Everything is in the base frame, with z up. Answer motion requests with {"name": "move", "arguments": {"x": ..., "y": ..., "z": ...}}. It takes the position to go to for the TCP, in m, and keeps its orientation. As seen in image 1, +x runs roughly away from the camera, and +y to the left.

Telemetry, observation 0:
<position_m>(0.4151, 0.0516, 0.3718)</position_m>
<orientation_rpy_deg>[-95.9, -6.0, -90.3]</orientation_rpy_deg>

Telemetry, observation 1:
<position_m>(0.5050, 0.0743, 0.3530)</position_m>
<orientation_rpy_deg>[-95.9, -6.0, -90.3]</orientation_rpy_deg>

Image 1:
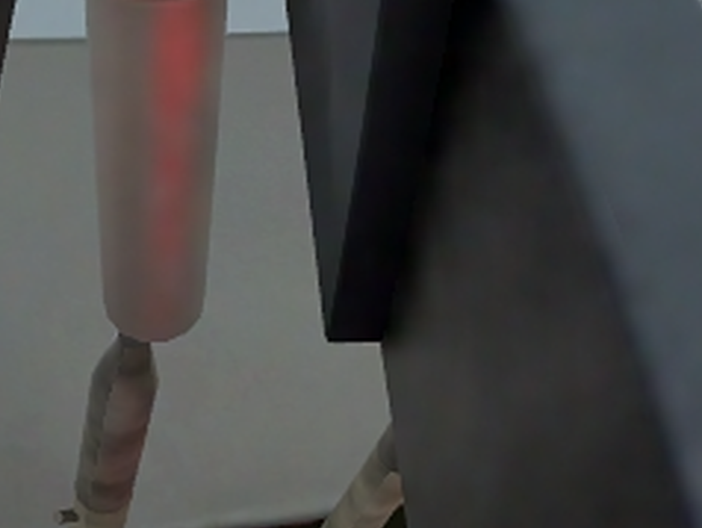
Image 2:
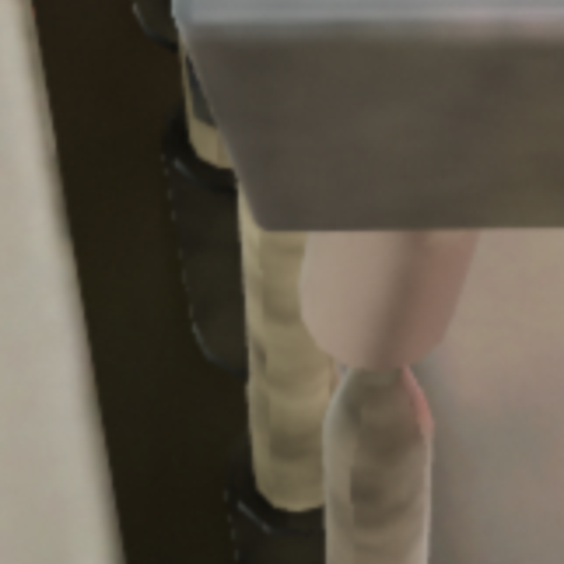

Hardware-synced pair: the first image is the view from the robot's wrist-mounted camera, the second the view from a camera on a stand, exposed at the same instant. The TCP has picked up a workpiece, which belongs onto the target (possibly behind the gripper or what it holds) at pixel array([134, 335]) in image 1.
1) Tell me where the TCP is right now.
(0.5050, 0.0743, 0.3530)

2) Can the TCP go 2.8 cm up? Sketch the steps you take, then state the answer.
Now at (0.5050, 0.0743, 0.3530)
Move by (0.0000, 0.0000, 0.0280)
x: 0.5050 + 0.0000 = 0.5050
y: 0.0743 + 0.0000 = 0.0743
z: 0.3530 + 0.0280 = 0.3810
Answer: {"name": "move", "arguments": {"x": 0.5050, "y": 0.0743, "z": 0.3810}}

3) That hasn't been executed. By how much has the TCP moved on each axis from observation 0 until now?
(0.0899, 0.0227, -0.0188)

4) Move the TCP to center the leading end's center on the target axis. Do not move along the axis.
{"name": "move", "arguments": {"x": 0.5049, "y": 0.0758, "z": 0.3530}}
